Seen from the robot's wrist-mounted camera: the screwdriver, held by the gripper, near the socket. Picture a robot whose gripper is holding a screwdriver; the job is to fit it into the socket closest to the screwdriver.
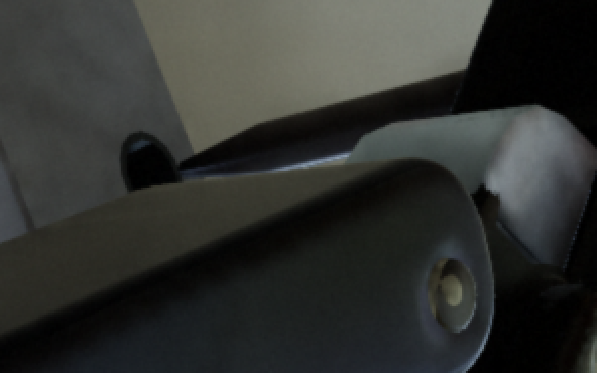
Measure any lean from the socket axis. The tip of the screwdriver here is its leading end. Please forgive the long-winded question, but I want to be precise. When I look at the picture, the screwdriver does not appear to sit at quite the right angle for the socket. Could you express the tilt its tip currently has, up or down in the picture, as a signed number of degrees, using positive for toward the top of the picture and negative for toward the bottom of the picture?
+7°

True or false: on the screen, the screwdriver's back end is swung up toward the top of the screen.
False

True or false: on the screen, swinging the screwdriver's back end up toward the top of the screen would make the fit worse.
False

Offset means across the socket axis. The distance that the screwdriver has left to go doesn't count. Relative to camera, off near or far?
Far

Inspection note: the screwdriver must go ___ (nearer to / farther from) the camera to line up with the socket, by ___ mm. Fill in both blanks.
Nearer to, 4 mm

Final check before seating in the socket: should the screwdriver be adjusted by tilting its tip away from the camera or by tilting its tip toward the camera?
It should be adjusted by tilting its tip 4° toward the camera.

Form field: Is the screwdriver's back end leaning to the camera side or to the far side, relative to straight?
The back end leans 4° to the camera side.

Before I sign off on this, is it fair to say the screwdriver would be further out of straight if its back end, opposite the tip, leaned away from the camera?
No
